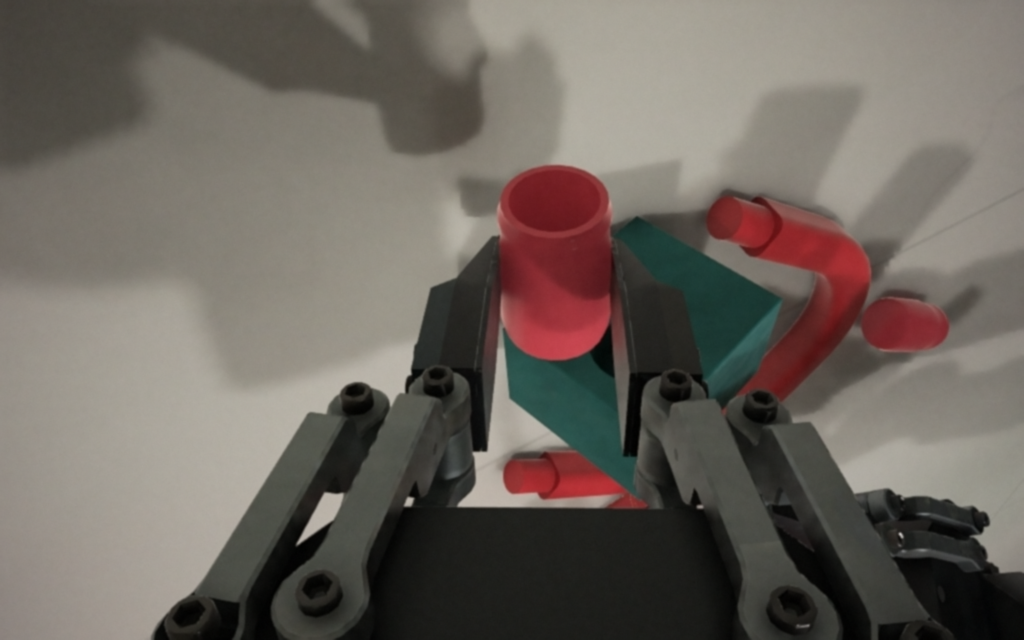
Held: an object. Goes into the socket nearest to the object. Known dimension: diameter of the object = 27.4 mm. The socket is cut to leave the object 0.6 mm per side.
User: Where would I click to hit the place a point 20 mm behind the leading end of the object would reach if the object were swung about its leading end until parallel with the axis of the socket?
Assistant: [555, 270]
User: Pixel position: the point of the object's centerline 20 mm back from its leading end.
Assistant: [555, 269]
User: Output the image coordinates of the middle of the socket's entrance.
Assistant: [635, 344]
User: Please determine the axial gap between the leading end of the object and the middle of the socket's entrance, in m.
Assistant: 0.0332
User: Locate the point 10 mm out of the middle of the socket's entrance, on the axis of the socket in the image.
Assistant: [638, 323]
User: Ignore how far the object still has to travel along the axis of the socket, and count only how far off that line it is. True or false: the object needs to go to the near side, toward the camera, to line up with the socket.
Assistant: False
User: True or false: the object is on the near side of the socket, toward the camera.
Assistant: True
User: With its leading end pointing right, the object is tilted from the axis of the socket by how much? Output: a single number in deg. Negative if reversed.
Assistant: 0.1
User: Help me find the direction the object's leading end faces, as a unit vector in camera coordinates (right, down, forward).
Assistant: [0.05, 0.64, 0.77]
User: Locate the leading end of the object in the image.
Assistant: [555, 323]
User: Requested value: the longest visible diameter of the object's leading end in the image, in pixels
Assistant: 101
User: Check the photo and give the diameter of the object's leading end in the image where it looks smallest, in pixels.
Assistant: 78
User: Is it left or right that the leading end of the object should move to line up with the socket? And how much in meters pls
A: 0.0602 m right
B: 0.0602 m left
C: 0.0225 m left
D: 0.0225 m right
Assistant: D
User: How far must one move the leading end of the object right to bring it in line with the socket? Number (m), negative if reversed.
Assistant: 0.0225
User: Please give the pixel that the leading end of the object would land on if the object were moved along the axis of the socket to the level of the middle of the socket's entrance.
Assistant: [556, 394]
